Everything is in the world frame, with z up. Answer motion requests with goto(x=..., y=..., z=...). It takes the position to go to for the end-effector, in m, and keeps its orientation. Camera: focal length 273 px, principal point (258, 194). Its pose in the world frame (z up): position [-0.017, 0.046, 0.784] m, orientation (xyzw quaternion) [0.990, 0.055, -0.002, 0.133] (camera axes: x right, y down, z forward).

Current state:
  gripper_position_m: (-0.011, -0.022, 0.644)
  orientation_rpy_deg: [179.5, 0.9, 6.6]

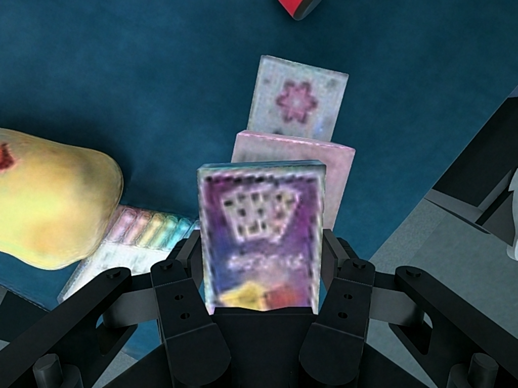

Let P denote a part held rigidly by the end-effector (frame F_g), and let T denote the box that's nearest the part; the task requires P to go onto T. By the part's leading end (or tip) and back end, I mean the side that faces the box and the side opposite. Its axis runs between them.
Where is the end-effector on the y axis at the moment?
-0.022 m
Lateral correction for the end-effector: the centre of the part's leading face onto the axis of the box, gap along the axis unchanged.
goto(x=-0.004, y=-0.011, z=0.644)
